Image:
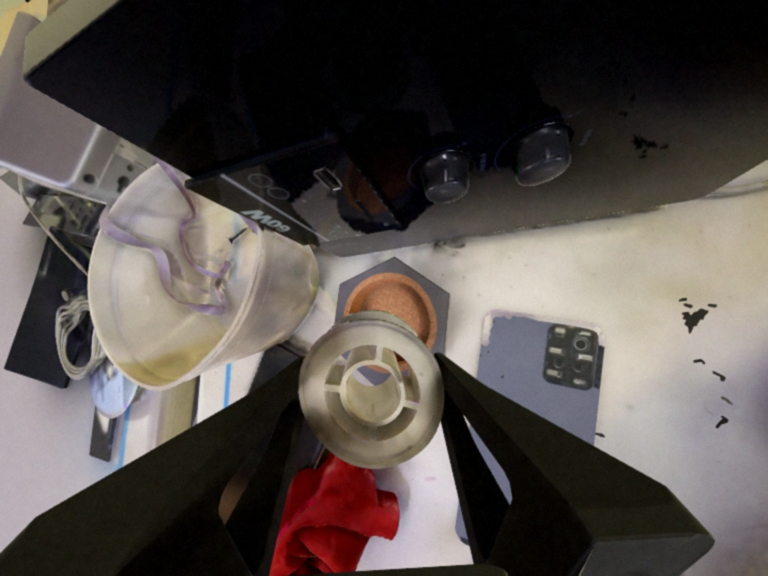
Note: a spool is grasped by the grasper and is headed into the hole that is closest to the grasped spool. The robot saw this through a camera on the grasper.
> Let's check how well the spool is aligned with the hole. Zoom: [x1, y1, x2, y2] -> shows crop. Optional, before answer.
[240, 170, 550, 480]
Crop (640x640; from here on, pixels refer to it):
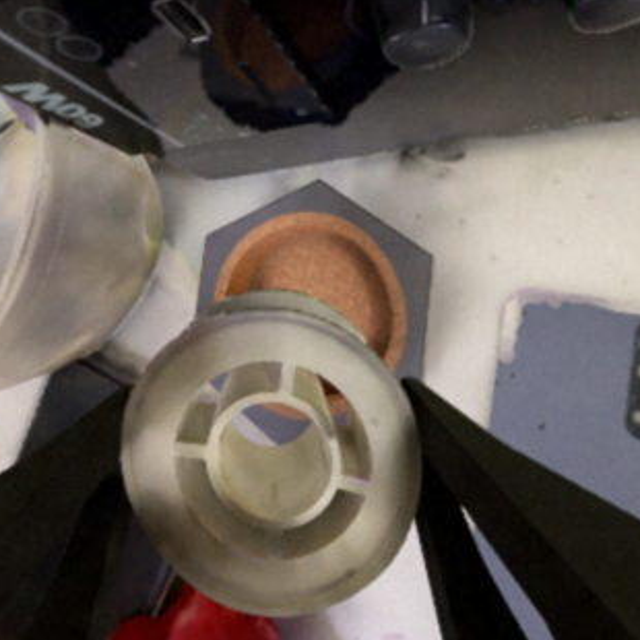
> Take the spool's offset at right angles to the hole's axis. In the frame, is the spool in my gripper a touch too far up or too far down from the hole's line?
down
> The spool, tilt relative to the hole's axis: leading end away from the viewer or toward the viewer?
away
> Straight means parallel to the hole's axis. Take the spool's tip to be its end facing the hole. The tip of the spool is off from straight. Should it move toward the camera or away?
toward
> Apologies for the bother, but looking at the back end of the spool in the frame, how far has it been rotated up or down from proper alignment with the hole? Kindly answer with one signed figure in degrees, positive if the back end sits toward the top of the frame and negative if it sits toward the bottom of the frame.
-11°
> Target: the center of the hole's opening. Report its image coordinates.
x=303, y=313
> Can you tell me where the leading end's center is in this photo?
x=273, y=405
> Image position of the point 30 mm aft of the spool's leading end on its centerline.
x=271, y=453
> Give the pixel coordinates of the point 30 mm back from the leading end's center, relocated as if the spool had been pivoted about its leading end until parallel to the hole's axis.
x=222, y=433
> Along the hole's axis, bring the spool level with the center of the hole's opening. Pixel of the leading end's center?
x=313, y=383
